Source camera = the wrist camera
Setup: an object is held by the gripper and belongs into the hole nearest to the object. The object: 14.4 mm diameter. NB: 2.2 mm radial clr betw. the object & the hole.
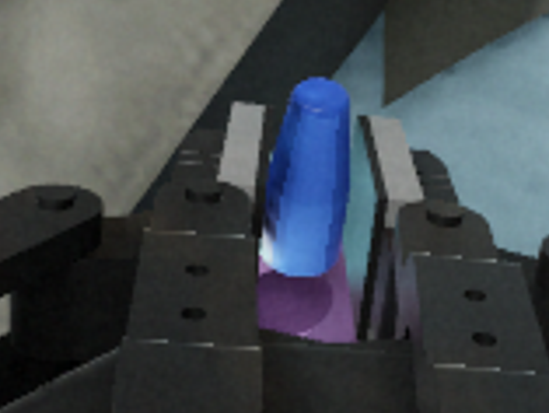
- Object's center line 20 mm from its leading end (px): [312, 159]
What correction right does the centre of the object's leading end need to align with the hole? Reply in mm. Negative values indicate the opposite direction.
-4.9
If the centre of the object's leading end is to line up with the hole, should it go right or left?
Left
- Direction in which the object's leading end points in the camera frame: [-0.10, 0.69, 0.72]
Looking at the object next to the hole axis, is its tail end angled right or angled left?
Right
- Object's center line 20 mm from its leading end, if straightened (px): [279, 152]
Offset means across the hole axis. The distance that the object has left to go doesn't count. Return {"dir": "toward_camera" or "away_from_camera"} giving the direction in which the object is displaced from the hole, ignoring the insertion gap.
{"dir": "toward_camera"}
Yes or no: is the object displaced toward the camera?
Yes
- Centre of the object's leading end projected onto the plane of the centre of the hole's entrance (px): [309, 301]
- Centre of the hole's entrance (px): [281, 302]
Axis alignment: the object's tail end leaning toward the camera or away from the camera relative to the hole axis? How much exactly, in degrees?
8° toward
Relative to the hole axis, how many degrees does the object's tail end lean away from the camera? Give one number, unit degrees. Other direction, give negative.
-8
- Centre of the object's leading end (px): [298, 247]
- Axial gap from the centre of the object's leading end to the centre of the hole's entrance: 12.7 mm
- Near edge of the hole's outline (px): [288, 337]
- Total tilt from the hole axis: 16°
